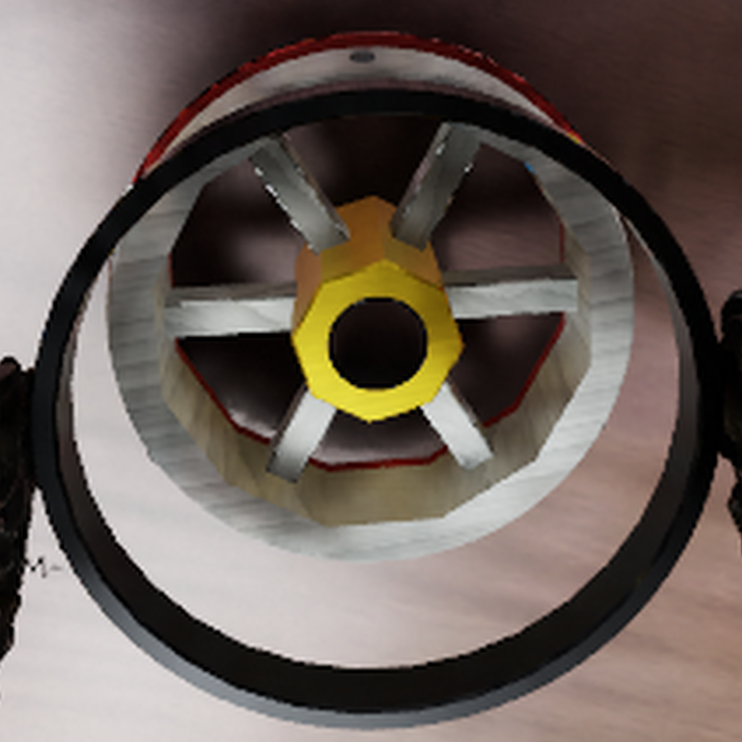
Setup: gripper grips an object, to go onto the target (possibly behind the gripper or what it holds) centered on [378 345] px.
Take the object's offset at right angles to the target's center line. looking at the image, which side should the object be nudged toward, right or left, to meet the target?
right
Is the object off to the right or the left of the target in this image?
The left
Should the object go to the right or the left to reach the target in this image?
The right
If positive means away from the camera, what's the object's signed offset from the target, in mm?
+2.6 mm
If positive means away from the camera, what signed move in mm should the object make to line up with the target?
-2.6 mm
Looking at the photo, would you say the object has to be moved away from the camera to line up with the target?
No
